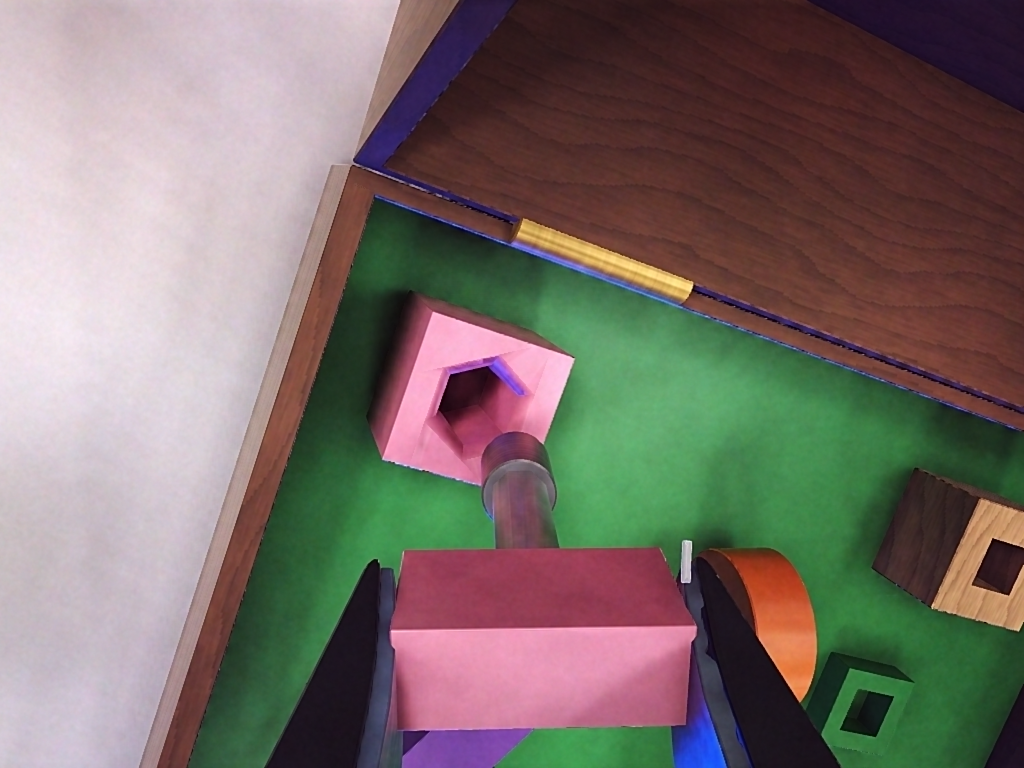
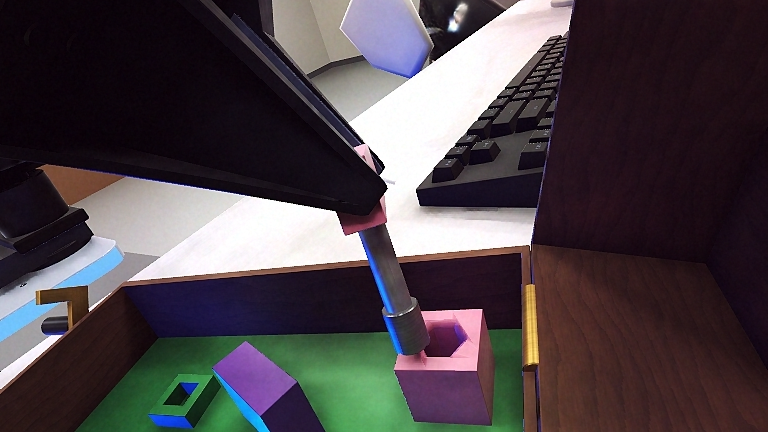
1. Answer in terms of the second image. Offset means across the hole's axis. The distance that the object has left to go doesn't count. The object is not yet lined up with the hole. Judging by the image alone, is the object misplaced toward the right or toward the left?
Toward the left
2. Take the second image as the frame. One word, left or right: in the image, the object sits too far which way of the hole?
left
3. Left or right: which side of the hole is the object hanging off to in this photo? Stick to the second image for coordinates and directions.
left
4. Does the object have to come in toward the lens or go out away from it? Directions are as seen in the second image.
out
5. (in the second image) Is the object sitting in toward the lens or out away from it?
in
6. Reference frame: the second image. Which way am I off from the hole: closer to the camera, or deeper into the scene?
Closer to the camera.
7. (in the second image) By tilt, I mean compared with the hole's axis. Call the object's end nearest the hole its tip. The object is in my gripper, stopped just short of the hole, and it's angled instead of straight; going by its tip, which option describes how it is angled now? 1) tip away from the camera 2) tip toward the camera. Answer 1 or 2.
2
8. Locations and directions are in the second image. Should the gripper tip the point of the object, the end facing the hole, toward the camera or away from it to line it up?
Away from it
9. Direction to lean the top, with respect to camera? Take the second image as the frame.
Toward the camera.
